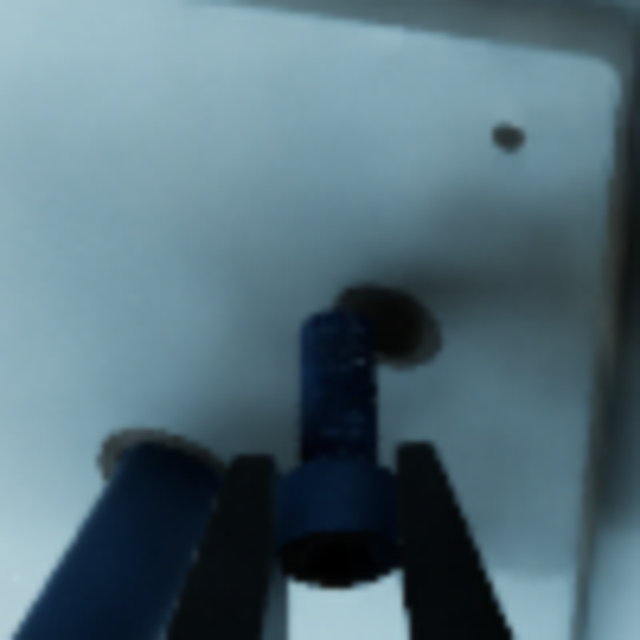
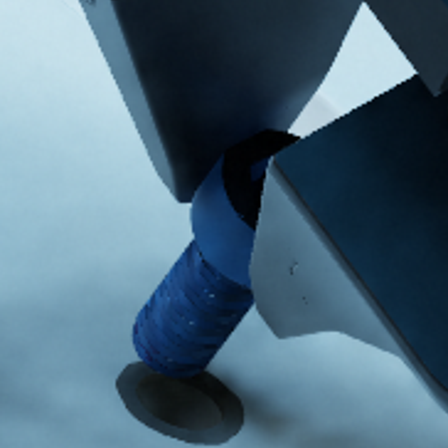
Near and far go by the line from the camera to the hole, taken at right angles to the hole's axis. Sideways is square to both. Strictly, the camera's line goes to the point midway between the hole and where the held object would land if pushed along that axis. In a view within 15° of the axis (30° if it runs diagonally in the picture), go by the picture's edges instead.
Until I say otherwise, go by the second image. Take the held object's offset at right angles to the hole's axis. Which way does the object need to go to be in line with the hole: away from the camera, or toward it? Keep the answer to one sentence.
It needs to go toward the camera.

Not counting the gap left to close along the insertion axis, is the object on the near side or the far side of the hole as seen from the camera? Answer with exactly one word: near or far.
far

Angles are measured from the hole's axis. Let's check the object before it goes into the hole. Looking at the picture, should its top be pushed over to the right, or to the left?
Left

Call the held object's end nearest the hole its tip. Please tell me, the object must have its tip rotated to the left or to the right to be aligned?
To the right.

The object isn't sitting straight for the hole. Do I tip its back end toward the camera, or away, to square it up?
Away

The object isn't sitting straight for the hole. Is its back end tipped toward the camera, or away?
Toward

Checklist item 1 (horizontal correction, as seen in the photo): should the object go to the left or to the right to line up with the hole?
Right
